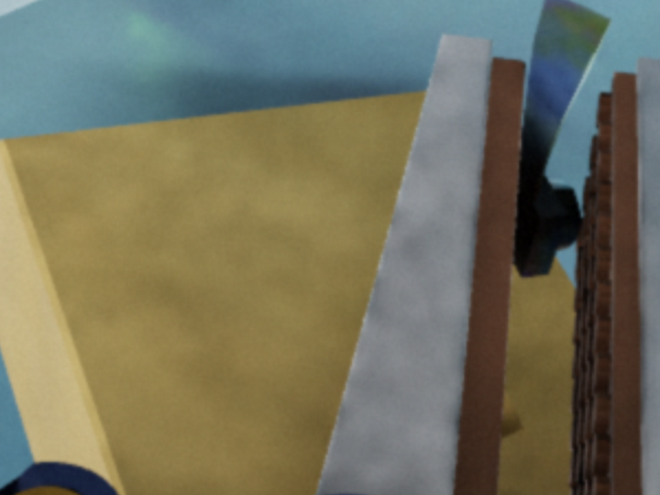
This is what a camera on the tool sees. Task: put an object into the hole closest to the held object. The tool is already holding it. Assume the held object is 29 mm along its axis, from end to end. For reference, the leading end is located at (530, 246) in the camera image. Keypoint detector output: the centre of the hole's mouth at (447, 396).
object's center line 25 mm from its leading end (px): (593, 39)
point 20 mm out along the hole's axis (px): (490, 241)
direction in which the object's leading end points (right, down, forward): [-0.21, 0.80, 0.56]
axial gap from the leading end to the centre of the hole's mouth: 16.5 mm
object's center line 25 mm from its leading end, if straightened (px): (593, 33)
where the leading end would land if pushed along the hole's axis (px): (494, 371)

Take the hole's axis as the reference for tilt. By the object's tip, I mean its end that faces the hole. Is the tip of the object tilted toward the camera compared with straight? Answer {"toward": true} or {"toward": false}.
{"toward": false}

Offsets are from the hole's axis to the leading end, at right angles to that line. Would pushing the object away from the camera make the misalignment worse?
Yes

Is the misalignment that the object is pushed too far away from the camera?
Yes

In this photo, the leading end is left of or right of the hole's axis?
right
